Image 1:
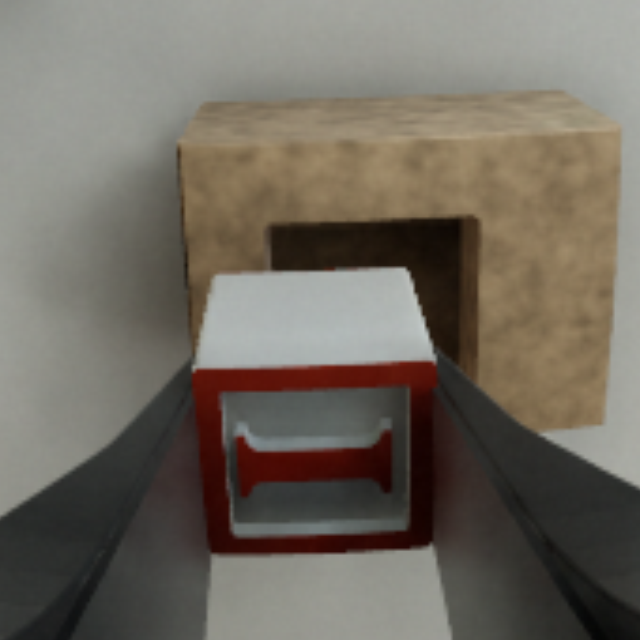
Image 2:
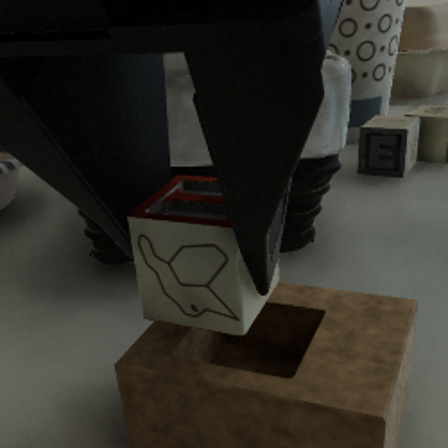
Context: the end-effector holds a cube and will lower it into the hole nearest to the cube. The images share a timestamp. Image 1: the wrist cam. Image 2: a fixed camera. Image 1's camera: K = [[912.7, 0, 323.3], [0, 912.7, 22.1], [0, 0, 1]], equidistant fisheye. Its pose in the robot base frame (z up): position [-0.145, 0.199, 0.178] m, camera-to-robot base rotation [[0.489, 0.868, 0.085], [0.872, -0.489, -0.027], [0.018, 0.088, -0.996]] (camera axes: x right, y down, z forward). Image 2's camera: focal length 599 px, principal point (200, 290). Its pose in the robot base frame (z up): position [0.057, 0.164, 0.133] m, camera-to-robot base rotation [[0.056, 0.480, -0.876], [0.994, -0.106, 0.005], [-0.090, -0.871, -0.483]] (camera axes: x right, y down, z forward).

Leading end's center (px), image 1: (313, 357)
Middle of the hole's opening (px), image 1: (374, 319)
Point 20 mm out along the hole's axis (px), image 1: (384, 373)
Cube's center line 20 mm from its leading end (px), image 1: (316, 423)
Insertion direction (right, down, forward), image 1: [-0.02, -0.09, 1.00]
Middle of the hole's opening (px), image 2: (251, 332)
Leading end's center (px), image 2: (213, 299)
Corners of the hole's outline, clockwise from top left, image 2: (218, 294), (326, 310), (292, 379), (169, 355)
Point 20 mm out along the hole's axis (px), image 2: (247, 270)
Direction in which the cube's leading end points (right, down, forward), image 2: [0.09, 0.86, 0.51]
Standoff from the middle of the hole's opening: 10.2 mm
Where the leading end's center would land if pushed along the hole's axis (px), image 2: (216, 329)
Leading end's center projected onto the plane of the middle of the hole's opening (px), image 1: (312, 330)
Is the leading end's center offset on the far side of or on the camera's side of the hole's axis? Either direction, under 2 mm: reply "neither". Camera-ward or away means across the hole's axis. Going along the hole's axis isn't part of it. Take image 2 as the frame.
Far side
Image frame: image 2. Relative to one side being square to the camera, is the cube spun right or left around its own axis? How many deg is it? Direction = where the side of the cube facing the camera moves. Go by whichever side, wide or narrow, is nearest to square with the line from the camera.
26° left
